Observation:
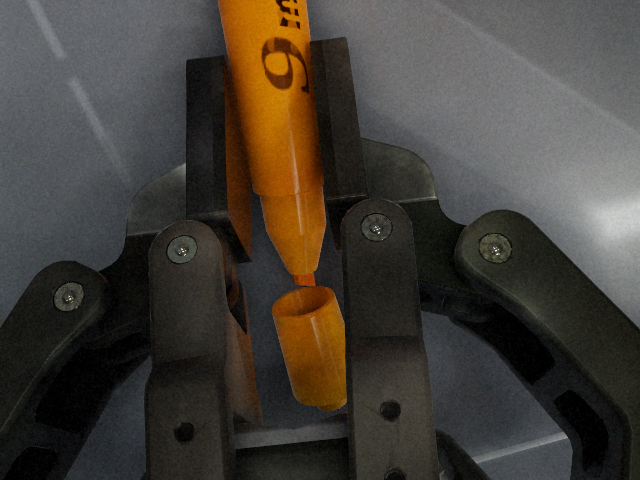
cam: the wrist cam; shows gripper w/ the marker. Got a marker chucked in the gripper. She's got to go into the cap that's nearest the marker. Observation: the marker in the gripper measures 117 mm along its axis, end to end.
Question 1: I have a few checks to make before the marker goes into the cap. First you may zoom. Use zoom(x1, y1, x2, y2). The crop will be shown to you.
zoom(200, 140, 400, 340)
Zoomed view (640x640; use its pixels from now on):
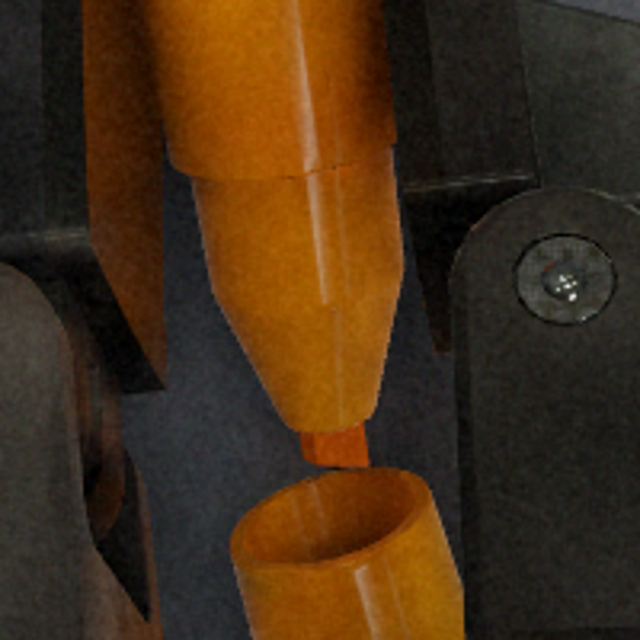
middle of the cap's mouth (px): [329, 516]
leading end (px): [344, 472]
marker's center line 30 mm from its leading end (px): [286, 86]
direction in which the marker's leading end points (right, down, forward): [0.13, 0.92, 0.37]
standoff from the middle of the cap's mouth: 4 mm
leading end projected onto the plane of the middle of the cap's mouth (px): [358, 519]

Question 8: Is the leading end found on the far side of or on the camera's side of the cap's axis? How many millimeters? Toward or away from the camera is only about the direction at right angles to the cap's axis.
camera's side, 2 mm

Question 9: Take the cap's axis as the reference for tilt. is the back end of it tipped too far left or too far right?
right

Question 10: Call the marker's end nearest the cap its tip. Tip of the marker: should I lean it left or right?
Right.
